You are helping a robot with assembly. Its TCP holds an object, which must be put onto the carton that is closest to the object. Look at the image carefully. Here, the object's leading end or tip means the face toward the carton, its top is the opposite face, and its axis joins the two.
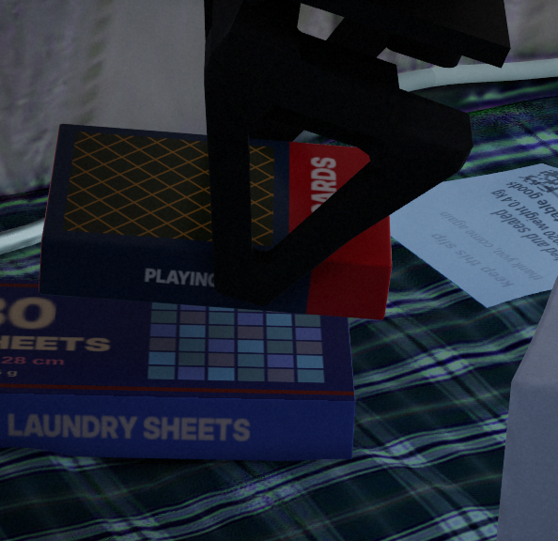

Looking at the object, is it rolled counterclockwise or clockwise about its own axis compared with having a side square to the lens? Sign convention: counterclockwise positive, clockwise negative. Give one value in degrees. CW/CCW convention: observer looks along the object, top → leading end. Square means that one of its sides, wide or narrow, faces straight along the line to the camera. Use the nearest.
1.5

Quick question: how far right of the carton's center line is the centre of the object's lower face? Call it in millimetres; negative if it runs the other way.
19

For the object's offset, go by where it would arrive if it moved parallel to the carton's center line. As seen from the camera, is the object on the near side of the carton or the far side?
near

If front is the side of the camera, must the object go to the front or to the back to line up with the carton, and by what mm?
To the back, 3 mm.

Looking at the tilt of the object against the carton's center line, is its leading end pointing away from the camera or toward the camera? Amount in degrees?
away, 6.8°

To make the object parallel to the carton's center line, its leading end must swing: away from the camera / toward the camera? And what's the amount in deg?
toward, 6.8°

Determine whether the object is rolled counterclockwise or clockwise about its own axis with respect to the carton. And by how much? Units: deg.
clockwise, 0.6°

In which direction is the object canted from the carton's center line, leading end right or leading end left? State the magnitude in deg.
left, 2.7°

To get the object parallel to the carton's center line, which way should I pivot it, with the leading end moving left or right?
right

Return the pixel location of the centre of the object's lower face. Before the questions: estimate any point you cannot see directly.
(215, 247)

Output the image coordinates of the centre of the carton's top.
(140, 336)

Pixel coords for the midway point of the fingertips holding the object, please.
(237, 229)

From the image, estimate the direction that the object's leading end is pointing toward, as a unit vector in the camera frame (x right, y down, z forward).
[-0.10, 0.83, 0.54]

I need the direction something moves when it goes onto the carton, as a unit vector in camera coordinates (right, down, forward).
[-0.05, 0.89, 0.45]

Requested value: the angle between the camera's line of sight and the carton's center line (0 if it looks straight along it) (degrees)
62.0°

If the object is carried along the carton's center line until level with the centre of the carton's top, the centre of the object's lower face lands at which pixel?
(212, 342)

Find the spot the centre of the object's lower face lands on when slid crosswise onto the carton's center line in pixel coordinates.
(142, 241)
